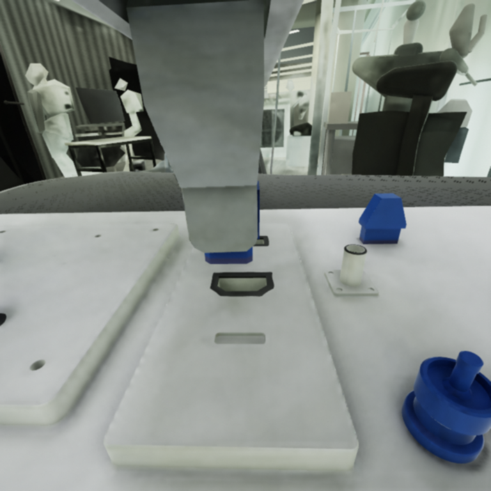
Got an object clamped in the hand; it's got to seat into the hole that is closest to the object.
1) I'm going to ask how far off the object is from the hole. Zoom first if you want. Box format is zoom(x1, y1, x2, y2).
zoom(170, 230, 310, 370)
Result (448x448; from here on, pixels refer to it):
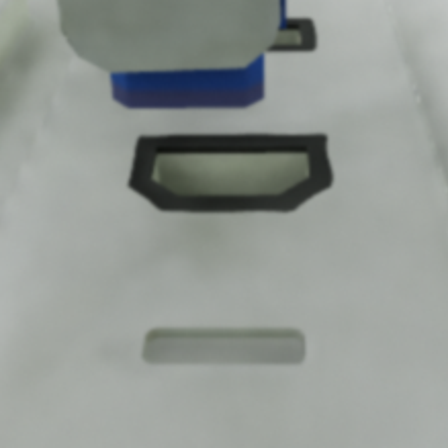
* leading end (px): (189, 90)
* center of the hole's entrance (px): (230, 169)
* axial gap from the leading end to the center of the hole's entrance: 10.6 mm
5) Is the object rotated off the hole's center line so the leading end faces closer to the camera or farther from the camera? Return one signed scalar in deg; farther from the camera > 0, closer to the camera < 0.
0
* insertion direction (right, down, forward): [0.03, 0.90, 0.44]
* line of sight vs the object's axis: 61°
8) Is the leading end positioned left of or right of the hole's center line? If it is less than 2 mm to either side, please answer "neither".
left
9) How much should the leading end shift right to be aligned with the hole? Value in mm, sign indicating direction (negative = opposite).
+4.1
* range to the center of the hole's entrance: 9.9 cm
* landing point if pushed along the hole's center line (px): (194, 170)
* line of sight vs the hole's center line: 56°
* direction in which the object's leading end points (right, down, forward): [0.02, 0.90, 0.44]
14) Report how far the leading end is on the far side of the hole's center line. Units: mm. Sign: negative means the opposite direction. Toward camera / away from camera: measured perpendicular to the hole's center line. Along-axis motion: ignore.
+0.3
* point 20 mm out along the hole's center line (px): (223, 12)
